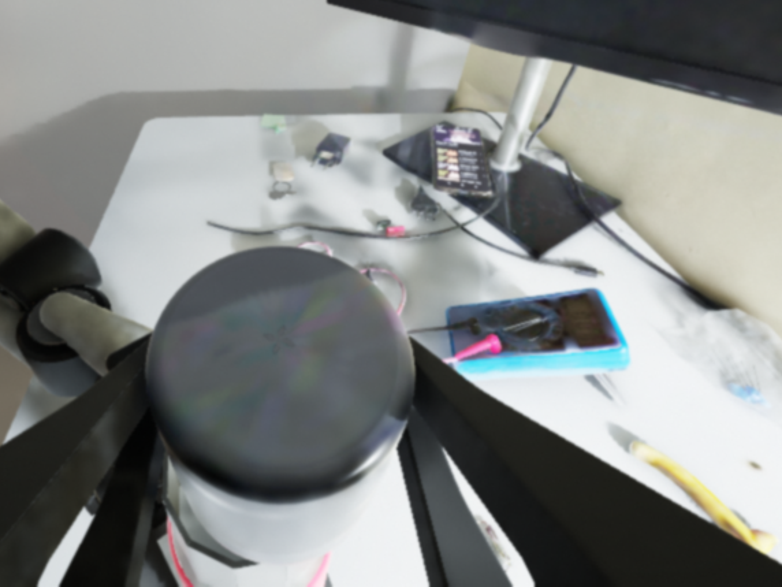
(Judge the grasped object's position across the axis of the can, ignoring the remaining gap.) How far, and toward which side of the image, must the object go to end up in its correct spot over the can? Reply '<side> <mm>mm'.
left 8.3mm
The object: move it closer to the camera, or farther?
Closer
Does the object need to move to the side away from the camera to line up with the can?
No
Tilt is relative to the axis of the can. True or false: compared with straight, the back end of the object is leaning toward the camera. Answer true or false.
true
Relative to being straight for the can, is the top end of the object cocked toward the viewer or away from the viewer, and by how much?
Toward the viewer, 6°
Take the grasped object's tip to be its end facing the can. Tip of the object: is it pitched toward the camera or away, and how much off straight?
Away, 6°
